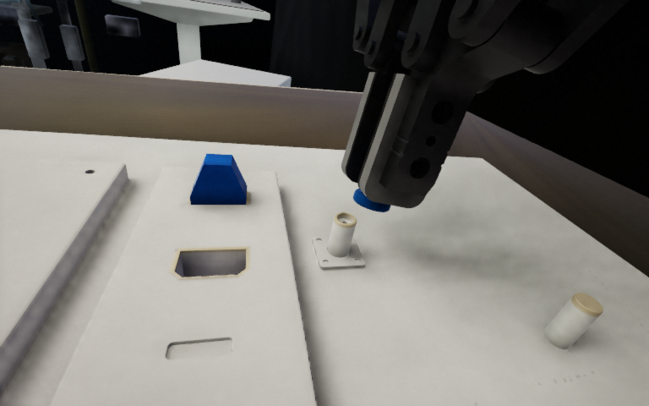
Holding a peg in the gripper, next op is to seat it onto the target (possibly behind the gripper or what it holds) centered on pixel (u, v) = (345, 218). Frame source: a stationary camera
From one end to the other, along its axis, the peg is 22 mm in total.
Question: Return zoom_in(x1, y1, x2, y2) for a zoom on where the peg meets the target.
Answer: zoom_in(310, 150, 410, 250)
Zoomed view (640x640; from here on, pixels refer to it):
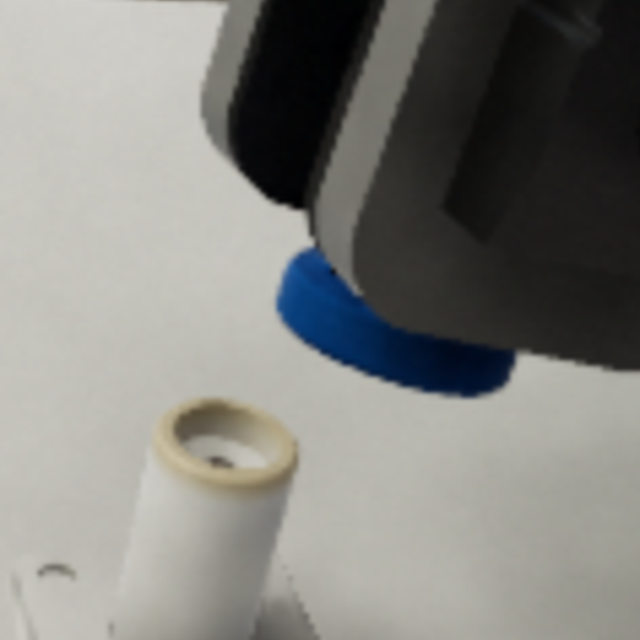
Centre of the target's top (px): (227, 435)
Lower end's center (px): (388, 349)
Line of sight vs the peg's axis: 73°
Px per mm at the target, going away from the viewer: 10.0
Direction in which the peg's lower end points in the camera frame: [-0.26, 0.91, 0.32]
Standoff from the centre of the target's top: 4 mm
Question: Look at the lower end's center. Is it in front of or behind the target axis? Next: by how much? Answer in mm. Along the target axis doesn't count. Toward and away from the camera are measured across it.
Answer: Behind, 6 mm
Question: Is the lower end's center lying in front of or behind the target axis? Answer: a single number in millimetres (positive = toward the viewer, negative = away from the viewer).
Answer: -6
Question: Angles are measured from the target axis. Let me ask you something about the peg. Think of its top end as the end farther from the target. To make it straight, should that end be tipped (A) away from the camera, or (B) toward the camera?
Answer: B
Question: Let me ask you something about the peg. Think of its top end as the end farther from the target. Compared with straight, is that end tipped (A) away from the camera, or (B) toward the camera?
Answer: A
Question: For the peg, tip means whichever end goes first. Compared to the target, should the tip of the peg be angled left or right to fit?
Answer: Right.
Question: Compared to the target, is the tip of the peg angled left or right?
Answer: Left.
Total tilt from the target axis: 14°
